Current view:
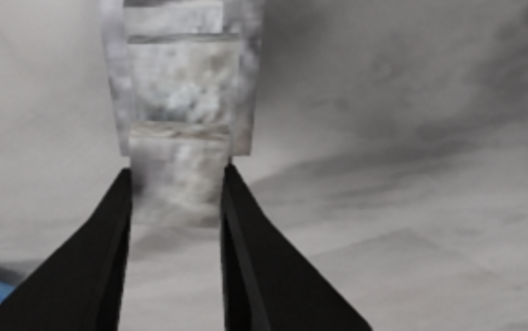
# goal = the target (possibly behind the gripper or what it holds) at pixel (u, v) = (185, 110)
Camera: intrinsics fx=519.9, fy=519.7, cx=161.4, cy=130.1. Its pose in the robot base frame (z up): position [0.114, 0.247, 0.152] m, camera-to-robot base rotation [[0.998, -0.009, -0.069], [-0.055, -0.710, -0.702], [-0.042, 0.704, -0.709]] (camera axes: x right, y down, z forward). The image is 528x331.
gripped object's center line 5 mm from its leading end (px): (177, 178)
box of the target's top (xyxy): [126, 41, 240, 164]
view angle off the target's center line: 43°
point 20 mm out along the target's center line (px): (184, 156)

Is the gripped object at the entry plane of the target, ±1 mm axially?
no
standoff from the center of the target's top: 9.5 mm
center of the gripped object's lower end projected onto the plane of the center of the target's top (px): (178, 147)

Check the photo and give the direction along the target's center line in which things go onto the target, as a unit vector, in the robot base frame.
[0.00, 0.00, -1.00]

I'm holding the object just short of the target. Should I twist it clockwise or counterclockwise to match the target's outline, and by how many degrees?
Counterclockwise, 4 degrees.

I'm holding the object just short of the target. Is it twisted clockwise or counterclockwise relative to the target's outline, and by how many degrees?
Clockwise, 4 degrees.

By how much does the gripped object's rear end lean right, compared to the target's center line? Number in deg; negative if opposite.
0

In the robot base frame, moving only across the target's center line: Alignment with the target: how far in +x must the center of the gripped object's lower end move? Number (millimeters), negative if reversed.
+2.9

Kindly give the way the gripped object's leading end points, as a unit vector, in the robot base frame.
[-0.01, -0.13, -0.99]

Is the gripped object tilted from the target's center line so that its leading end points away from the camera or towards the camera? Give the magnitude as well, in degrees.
away, 7°

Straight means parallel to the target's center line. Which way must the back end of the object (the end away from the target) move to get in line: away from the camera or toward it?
Away from the camera

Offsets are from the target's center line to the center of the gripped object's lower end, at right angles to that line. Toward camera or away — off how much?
17.5 mm away from the camera.

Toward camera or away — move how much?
17.5 mm toward the camera.

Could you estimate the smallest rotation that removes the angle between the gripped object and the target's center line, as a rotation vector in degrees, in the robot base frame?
[7, 0, 0]
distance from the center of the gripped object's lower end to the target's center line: 17.7 mm
